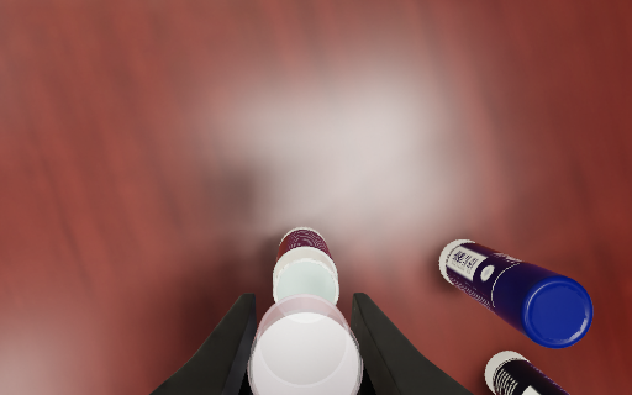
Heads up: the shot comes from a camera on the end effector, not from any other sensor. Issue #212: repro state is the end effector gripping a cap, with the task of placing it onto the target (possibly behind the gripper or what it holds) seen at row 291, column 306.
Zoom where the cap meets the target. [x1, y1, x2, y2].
[200, 175, 420, 395]
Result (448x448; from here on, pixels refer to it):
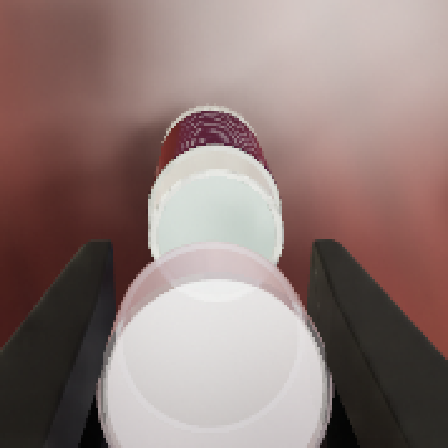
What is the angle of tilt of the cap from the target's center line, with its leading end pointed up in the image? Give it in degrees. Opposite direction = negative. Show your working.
Leading end at (210, 337)
20 mm back along its center line: (214, 380)
If it were straight, that would be at (213, 400)
The difference has a component of 19.0 px up in the image
At about 8.89 px/mm, that's 19.0 / 8.89 = 2.1 mm
Its back end leans asin(2.1 / 20) = 6° that way, so its leading end points down in the image
Answer: -6
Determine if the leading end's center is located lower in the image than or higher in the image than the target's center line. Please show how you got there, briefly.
Leading end at (210, 337), target at (216, 236)
Gap along the axis ≈ 34.3 mm
Pushed straight on, it lands at (208, 265)
Its miss has a component of 29.6 px down in the image
Scale that way ≈ 5.95 px/mm
Offset = 29.6 / 5.95 = 5.0 mm
Answer: lower
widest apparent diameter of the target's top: 136 px
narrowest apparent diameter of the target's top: 132 px
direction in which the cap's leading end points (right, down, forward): [-0.05, 0.06, 1.00]
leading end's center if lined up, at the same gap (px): (221, 299)
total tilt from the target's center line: 6°
